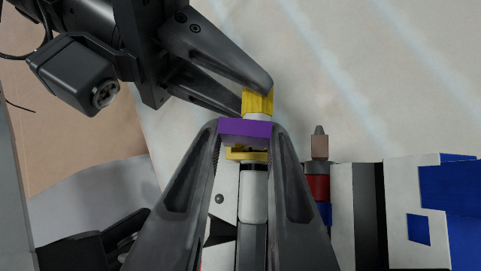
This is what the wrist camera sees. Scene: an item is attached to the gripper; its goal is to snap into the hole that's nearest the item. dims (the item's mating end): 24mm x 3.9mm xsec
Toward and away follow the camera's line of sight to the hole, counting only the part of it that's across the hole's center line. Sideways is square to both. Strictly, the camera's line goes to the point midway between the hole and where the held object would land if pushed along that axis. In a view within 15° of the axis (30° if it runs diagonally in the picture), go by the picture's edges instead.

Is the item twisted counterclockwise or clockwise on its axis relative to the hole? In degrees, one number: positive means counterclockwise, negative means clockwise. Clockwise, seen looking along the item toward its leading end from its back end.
-2
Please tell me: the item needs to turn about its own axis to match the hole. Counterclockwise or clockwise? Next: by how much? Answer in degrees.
2° counterclockwise
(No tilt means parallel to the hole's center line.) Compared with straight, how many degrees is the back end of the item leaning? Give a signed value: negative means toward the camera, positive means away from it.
-14°
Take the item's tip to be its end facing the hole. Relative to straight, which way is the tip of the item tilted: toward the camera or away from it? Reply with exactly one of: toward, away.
away
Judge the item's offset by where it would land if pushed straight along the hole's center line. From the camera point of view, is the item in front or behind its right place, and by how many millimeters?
Behind, 1.9 mm
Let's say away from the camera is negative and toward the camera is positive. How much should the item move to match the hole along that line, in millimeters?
+1.9 mm
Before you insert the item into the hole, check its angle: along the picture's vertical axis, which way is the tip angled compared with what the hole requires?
Down
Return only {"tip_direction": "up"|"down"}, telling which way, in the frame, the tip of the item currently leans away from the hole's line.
{"tip_direction": "down"}
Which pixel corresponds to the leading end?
(243, 146)
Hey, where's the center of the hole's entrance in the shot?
(249, 148)
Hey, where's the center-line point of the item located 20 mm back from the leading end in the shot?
(244, 138)
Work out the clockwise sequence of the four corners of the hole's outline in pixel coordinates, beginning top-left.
(231, 143), (269, 143), (268, 153), (230, 153)
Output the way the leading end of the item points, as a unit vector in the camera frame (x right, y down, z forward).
[0.00, 0.24, 0.97]
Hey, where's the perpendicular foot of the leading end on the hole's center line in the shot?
(246, 146)
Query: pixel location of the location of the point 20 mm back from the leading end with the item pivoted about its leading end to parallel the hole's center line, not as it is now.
(232, 140)
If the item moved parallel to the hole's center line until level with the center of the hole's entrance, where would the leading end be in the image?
(246, 147)
